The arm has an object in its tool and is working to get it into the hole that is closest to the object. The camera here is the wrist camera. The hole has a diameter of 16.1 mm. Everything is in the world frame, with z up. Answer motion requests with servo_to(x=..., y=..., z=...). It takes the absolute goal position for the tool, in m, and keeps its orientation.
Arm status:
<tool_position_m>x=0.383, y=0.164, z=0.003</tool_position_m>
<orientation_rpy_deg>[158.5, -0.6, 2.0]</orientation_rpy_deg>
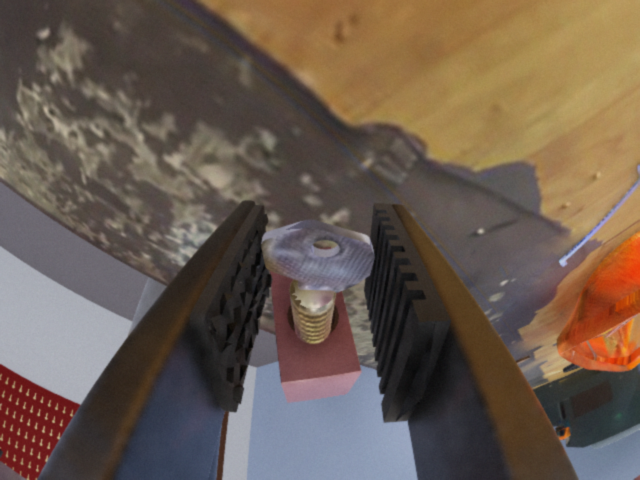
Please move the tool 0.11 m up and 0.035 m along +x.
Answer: servo_to(x=0.418, y=0.164, z=0.113)
